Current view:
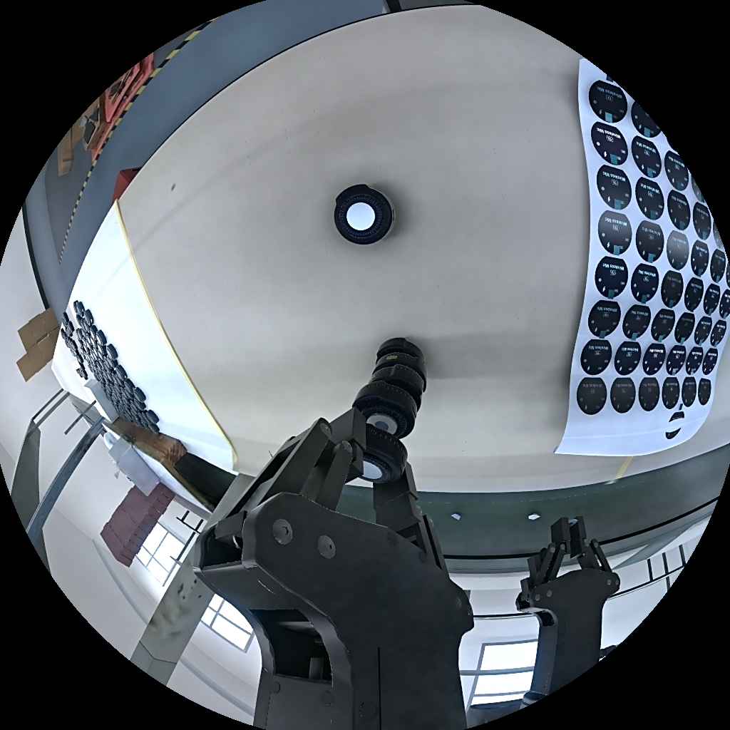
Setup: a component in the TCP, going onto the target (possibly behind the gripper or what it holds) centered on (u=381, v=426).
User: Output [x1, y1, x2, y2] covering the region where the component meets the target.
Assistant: [310, 390, 430, 510]
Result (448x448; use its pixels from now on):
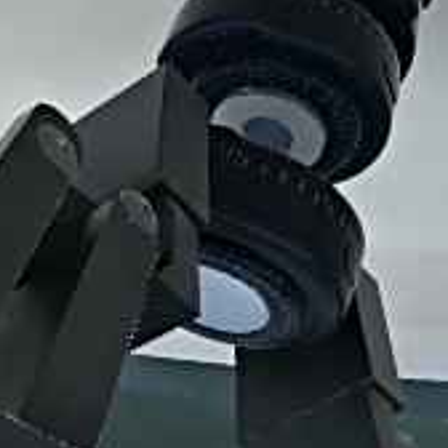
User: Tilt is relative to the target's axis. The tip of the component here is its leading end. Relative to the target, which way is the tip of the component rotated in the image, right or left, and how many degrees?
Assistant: Right, 4.2 degrees
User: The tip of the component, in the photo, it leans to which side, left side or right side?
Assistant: right
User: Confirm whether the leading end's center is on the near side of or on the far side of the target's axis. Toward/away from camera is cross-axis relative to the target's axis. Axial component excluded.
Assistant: Far side
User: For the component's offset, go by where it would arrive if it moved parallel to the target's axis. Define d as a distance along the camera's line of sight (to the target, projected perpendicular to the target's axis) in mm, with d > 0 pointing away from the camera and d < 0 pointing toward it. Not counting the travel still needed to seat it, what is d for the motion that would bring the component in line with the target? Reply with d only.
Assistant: -2
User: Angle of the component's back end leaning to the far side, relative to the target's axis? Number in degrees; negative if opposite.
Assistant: 3.7
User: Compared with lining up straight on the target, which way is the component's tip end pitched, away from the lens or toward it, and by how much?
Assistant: Toward the lens, 3.7°
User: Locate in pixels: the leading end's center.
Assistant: x=240, y=210
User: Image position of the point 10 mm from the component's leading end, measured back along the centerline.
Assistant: x=211, y=279
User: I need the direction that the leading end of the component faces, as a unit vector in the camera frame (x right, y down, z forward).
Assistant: [0.35, -0.58, 0.74]
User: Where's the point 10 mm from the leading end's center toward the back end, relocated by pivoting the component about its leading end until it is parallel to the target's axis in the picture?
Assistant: x=218, y=278
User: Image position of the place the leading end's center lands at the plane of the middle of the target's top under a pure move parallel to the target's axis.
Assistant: x=261, y=144
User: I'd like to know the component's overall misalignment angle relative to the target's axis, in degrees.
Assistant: 5.7
